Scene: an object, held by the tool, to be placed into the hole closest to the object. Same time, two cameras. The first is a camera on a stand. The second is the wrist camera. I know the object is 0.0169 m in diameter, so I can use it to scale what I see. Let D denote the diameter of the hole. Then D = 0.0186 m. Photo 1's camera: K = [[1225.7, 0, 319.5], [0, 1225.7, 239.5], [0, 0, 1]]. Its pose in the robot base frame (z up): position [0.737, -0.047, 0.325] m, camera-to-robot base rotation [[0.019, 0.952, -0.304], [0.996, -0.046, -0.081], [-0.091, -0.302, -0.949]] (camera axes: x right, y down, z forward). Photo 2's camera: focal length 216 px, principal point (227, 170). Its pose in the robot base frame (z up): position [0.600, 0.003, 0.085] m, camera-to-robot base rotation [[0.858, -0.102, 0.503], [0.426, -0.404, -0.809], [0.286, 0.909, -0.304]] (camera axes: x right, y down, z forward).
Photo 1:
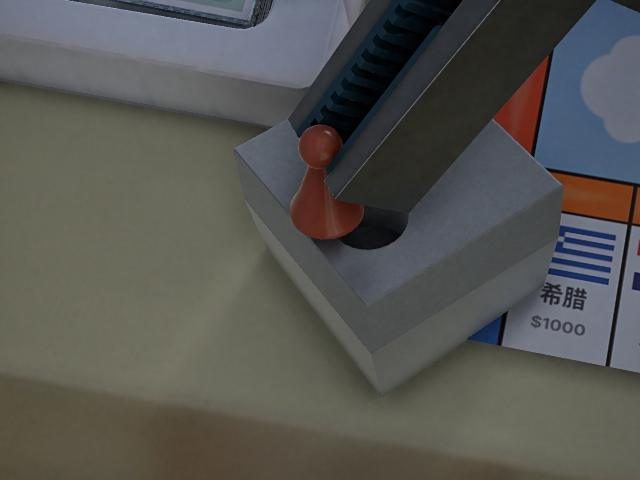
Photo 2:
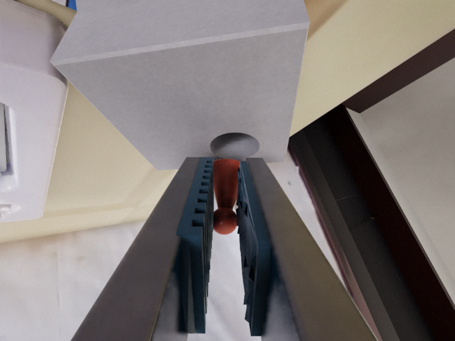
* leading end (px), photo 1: (327, 213)
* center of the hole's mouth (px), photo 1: (368, 217)
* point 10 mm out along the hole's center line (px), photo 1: (366, 190)
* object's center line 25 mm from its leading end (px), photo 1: (319, 135)
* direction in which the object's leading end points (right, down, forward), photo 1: [0.07, 0.66, 0.75]
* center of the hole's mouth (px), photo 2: (234, 147)
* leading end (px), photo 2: (228, 169)
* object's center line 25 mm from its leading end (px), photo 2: (223, 230)
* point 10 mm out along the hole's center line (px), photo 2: (235, 171)
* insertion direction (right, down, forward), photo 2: [0.00, -0.89, 0.45]
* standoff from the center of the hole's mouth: 5 mm
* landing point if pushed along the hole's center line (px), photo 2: (228, 159)
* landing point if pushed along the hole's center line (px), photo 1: (329, 225)
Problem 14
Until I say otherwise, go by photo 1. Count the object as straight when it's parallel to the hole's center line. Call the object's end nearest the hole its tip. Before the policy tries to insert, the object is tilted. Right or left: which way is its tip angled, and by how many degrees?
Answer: Left, 2 degrees
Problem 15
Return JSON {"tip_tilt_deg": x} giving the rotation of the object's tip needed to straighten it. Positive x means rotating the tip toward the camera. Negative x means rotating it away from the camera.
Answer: {"tip_tilt_deg": -5}
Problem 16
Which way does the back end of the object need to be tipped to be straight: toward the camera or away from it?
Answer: The back end needs to be tipped toward the camera.
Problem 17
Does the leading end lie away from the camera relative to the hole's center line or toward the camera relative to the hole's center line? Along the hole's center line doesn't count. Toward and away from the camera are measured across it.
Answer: toward
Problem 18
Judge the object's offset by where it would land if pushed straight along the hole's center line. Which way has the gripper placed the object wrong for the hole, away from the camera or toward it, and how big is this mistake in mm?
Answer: Toward the camera, 1 mm.
